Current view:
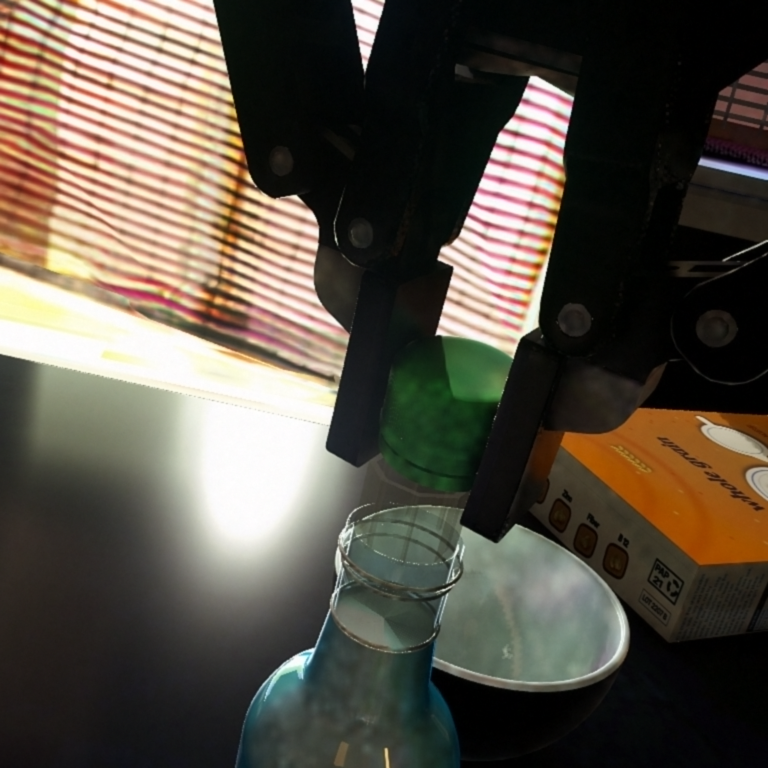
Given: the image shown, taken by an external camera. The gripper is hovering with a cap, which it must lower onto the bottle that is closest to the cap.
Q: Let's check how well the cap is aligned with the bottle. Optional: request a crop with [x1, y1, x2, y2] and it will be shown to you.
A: [300, 310, 550, 560]
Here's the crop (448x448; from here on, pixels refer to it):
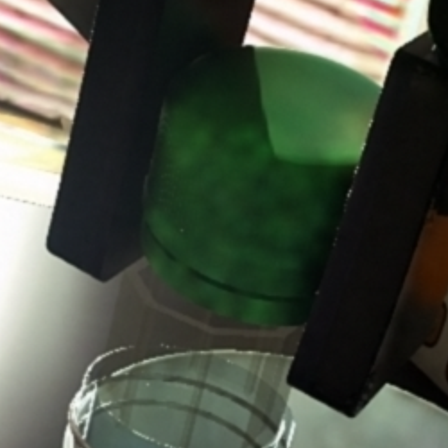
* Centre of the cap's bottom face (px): (255, 250)
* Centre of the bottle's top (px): (217, 291)
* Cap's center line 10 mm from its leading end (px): (274, 173)
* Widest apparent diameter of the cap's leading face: 235 px
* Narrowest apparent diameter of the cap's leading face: 137 px
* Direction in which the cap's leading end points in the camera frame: [-0.16, 0.84, 0.53]
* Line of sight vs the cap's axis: 54 degrees
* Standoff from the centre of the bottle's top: 5.6 mm
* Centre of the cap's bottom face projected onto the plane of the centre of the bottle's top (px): (243, 296)
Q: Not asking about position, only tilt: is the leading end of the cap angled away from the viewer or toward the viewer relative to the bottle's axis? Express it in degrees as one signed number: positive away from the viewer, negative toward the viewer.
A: 13
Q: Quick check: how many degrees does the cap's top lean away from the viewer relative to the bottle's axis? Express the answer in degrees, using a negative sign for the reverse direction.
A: -13
